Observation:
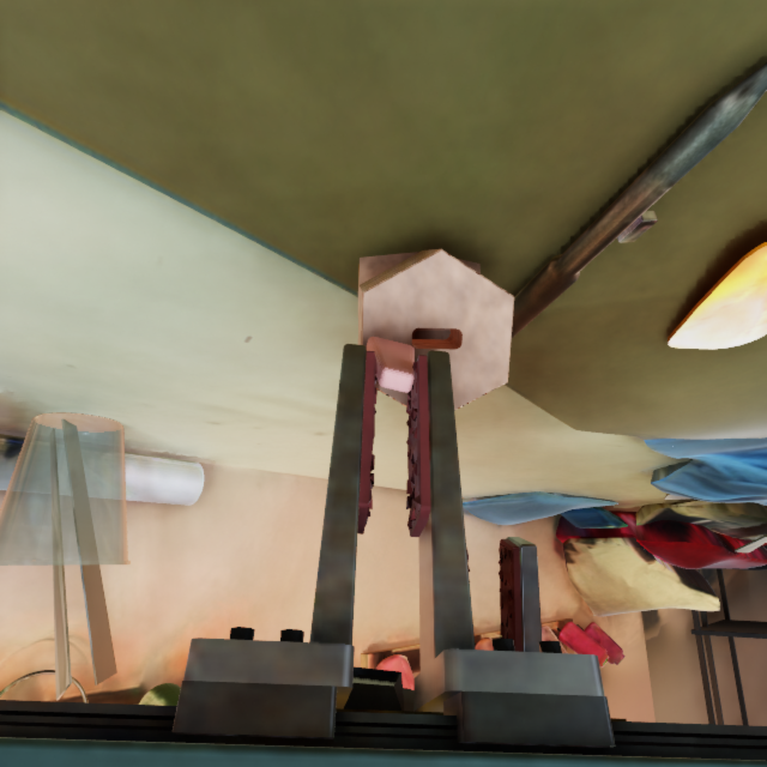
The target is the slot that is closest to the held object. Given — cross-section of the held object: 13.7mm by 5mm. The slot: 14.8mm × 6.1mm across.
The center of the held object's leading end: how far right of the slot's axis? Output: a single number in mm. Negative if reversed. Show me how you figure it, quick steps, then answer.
Leading end at (390, 348), slot at (437, 338)
Gap along the axis ≈ 2.2 mm
Pushed straight in, it lands at (389, 346)
Its miss has a component of 47.4 px left
Scale that way ≈ 3.41 px/mm
Offset = 47.4 / 3.41 = 13.9 mm
Final answer: -13.9

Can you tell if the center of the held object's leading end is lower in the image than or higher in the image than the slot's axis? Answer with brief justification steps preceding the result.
Leading end at (390, 348), slot at (437, 338)
Gap along the axis ≈ 2.2 mm
Pushed straight in, it lands at (389, 346)
Its miss has a component of 7.7 px down in the image
Scale that way ≈ 3.4 px/mm
Offset = 7.7 / 3.4 = 2.3 mm
Final answer: Lower

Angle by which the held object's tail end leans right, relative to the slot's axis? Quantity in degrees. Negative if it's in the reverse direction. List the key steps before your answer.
Leading end at (390, 348)
30 mm back along its center line: (395, 376)
If it were straight, that would be at (399, 367)
The difference has a component of 3.3 px left
At about 4.18 px/mm, that's 3.3 / 4.18 = 0.8 mm
Its tail end leans asin(0.8 / 30) = 2° that way, so its leading end points right
Final answer: -2

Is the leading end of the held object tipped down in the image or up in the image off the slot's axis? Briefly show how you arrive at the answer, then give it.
Leading end at (390, 348)
30 mm back along its center line: (395, 376)
If it were straight, that would be at (399, 367)
The difference has a component of 9.6 px down in the image
At about 4.12 px/mm, that's 9.6 / 4.12 = 2.3 mm
Its tail end leans asin(2.3 / 30) = 4° that way, so its leading end points up in the image
Final answer: Up

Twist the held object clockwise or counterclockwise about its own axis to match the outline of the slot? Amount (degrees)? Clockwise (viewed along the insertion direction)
13° counterclockwise

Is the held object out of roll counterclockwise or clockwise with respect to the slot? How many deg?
13° clockwise

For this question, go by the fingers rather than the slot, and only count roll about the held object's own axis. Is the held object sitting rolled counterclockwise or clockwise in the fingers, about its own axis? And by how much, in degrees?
9° clockwise
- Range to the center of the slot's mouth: 17.1 cm
